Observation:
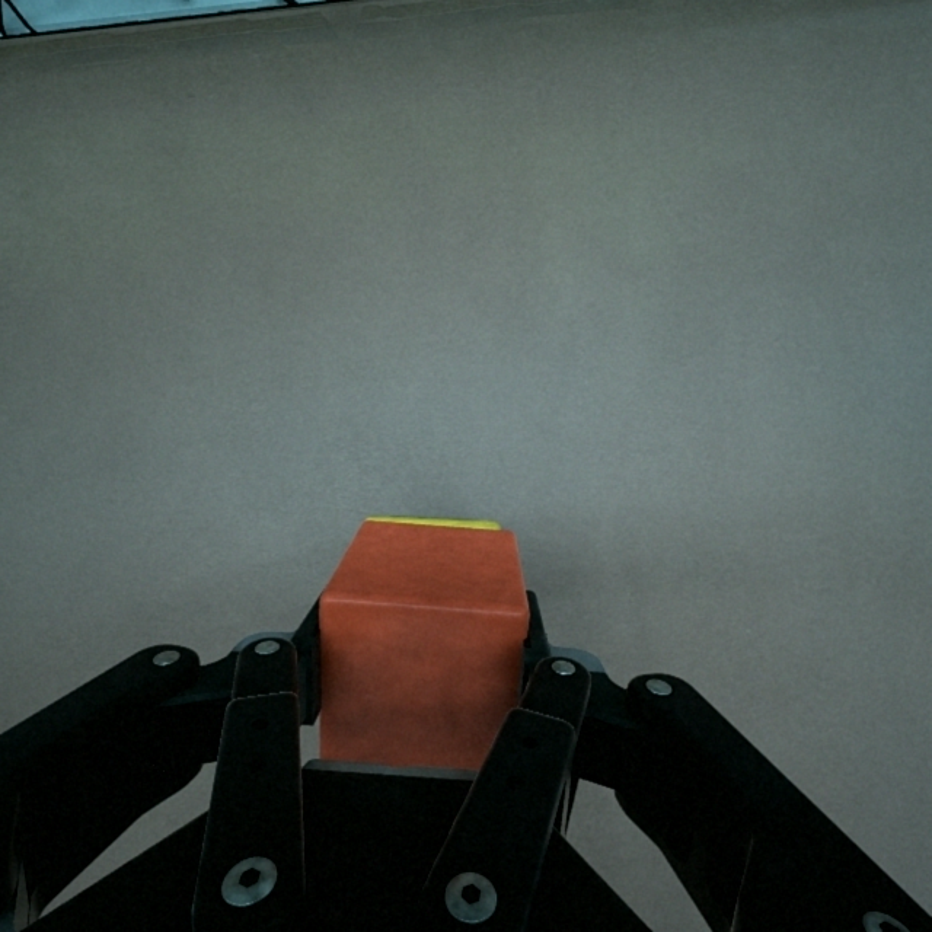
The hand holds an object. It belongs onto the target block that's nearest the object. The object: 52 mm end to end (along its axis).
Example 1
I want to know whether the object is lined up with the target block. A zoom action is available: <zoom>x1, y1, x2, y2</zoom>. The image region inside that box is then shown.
<zoom>280, 450, 560, 730</zoom>
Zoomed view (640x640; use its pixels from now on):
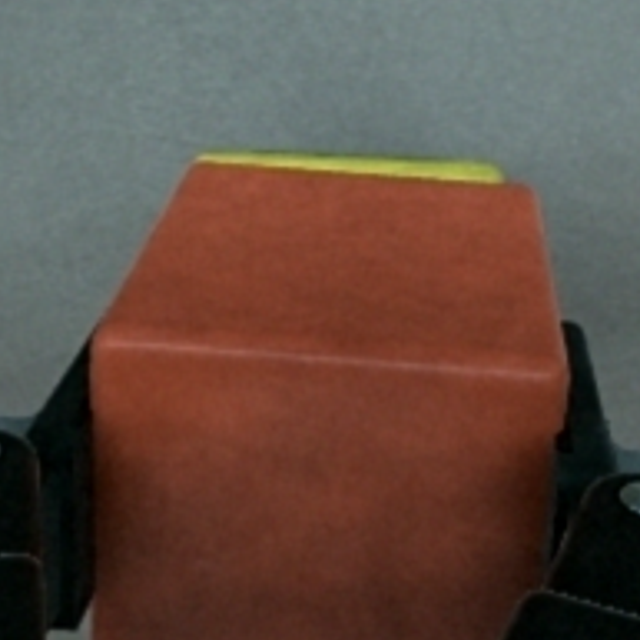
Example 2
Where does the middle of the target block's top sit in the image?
[341, 313]
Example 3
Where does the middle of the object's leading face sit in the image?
[353, 328]
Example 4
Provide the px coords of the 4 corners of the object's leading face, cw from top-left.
[190, 155], [536, 181], [505, 489], [183, 465]
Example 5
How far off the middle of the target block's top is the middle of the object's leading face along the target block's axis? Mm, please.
Hard to tell from nearly end-on: about 3 to 24 mm. A look from the side would help.
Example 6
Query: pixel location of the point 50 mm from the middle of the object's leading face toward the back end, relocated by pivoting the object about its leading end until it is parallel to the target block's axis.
[334, 397]
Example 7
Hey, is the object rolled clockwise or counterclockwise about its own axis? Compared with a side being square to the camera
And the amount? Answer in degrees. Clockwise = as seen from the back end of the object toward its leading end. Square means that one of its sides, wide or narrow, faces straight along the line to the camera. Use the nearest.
Counterclockwise, 5°
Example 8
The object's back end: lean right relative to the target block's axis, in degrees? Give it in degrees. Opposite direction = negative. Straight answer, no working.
-2
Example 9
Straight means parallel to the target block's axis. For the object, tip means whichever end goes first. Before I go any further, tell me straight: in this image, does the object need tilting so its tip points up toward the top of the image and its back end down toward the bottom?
No
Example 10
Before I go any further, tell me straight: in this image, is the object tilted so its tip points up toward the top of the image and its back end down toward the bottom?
Yes
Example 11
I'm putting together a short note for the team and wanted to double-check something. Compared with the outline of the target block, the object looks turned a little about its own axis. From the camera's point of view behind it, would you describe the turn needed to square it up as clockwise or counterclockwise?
Counterclockwise
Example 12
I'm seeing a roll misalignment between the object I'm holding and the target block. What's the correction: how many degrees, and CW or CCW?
2° CCW
